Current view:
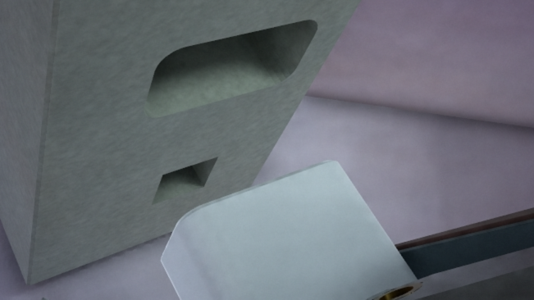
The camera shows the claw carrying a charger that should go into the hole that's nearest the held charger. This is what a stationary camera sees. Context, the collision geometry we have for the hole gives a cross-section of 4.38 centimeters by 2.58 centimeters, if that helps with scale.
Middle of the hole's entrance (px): (233, 68)
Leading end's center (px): (250, 207)
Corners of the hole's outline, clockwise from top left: (160, 52), (325, 15), (289, 81), (139, 122)
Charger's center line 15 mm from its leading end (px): (283, 264)
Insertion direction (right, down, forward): [-0.49, -0.79, 0.38]
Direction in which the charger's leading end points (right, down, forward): [-0.50, -0.77, 0.39]
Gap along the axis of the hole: 30.2 mm
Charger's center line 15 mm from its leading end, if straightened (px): (283, 265)
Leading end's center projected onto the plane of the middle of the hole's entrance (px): (190, 103)

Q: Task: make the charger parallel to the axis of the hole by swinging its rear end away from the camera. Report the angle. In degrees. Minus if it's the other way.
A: +1

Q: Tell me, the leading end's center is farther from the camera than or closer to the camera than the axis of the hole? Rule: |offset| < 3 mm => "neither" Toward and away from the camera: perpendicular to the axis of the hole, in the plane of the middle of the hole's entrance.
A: Farther

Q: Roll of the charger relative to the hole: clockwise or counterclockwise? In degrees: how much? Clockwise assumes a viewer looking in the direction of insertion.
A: 2 degrees clockwise
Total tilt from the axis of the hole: 1 degree
